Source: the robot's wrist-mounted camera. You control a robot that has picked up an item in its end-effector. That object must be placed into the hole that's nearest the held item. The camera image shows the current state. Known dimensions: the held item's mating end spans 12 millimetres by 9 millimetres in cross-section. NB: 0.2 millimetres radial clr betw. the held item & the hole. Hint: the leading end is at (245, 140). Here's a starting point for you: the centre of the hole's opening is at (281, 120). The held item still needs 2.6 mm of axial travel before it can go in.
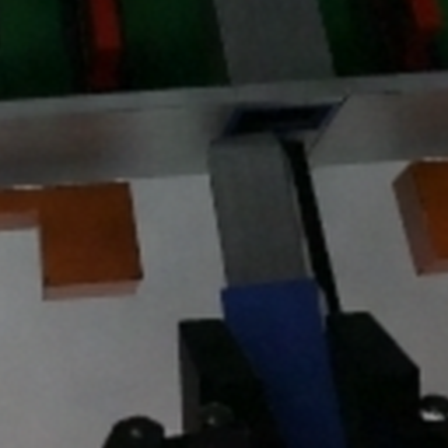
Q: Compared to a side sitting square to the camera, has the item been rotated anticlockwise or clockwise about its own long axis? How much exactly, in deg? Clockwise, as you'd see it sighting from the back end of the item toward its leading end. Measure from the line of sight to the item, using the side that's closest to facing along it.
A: 7° anticlockwise

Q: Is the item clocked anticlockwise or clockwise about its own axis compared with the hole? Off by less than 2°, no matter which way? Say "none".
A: Anticlockwise

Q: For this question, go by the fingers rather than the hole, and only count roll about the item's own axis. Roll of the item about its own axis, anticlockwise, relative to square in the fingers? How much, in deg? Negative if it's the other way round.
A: 20

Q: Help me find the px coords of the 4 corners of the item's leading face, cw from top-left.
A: (206, 138), (274, 128), (282, 142), (216, 153)

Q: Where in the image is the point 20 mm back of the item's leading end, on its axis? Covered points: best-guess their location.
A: (268, 270)

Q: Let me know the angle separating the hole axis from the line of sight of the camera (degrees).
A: 73

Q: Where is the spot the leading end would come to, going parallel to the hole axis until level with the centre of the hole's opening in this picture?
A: (241, 125)

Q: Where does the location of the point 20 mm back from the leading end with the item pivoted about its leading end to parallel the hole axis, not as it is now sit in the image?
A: (270, 270)
